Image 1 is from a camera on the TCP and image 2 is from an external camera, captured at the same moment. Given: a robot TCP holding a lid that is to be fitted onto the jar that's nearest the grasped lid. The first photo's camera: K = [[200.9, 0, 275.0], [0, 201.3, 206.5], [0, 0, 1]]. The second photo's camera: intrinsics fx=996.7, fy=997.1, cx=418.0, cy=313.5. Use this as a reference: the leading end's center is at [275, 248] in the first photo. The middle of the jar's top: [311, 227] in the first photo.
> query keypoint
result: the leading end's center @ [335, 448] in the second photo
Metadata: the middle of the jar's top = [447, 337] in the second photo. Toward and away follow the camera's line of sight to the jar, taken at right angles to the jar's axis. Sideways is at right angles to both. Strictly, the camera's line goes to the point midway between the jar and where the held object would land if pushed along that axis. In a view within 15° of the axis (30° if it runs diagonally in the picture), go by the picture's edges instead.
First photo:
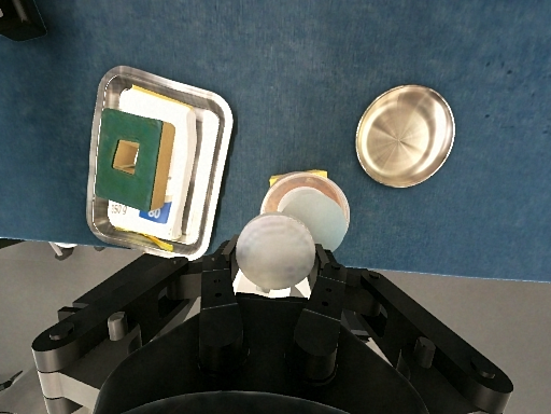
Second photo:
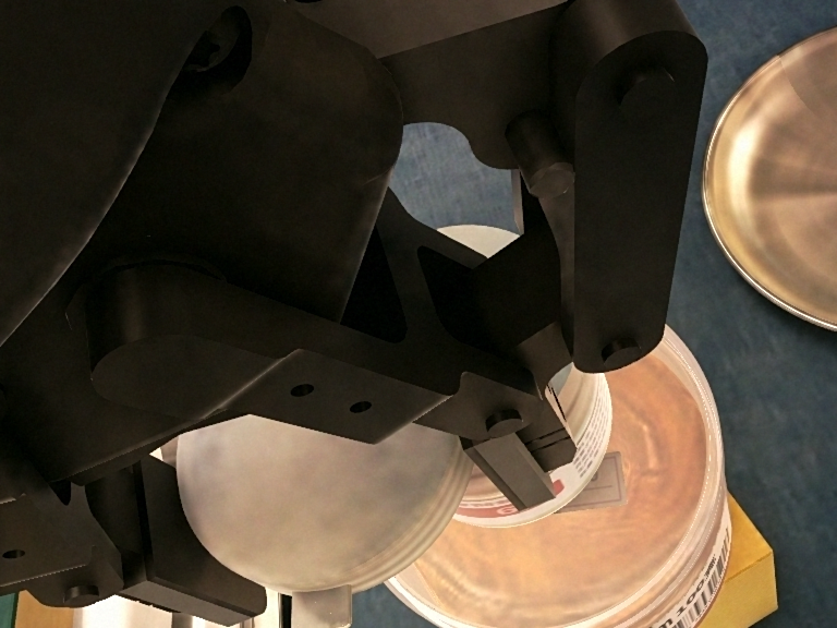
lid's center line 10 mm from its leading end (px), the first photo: [275, 254]
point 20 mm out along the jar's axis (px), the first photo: [317, 238]
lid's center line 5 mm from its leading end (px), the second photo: [323, 438]
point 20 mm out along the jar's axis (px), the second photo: [413, 285]
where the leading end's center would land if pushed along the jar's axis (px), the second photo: [344, 456]
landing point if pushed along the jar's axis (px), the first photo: [275, 245]
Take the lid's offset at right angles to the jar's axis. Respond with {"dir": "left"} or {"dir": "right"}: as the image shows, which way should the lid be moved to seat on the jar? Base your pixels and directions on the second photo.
{"dir": "right"}
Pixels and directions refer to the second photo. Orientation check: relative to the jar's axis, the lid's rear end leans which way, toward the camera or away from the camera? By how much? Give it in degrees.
1° away
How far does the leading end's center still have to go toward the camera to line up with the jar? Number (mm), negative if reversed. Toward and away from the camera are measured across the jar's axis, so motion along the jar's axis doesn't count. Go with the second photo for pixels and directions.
-5.0
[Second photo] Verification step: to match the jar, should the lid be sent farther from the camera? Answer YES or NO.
YES
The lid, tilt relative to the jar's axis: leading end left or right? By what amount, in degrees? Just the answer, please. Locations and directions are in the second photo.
1° right
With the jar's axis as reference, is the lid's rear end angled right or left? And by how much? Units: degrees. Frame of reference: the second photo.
1° left
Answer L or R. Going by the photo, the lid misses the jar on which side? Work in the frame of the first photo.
L
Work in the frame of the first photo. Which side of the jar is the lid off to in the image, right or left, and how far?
Left, 27.7 mm
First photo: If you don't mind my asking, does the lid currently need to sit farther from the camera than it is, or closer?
closer
